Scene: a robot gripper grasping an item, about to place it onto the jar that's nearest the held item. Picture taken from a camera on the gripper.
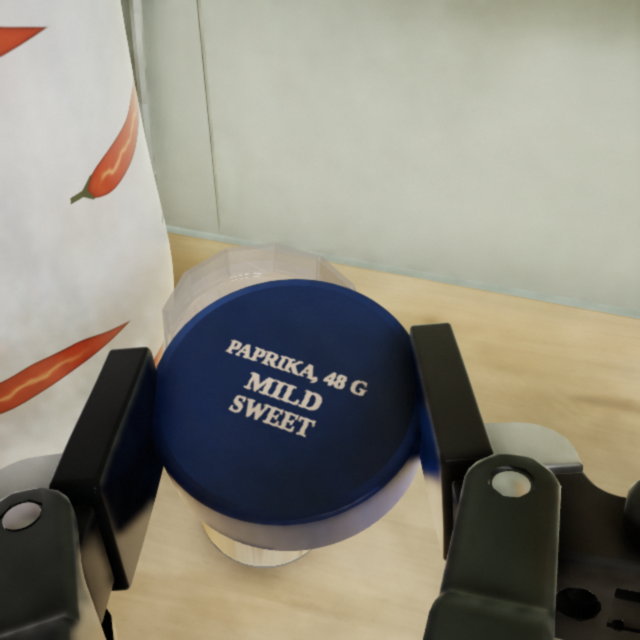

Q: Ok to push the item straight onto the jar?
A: Not yet. Swing the item's back end 7° right and 2° to the far side, pivoting on its bottom. Shift the item 5.8 mm left and 28.4 mm to the far side. Then slide it straight on.
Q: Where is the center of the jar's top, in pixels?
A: [264, 317]
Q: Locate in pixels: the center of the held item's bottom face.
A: [293, 420]
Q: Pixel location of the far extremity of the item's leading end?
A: [290, 312]
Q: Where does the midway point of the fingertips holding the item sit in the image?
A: [287, 374]
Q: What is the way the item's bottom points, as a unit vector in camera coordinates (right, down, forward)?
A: [0.09, 0.57, 0.82]
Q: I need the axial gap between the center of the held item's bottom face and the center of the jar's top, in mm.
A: 4.6 mm
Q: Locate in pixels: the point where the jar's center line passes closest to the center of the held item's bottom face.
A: [263, 304]
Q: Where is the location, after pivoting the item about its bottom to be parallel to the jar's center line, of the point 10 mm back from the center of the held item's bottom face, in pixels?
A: [294, 393]
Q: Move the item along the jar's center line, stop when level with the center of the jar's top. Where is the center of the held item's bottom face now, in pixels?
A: [293, 432]
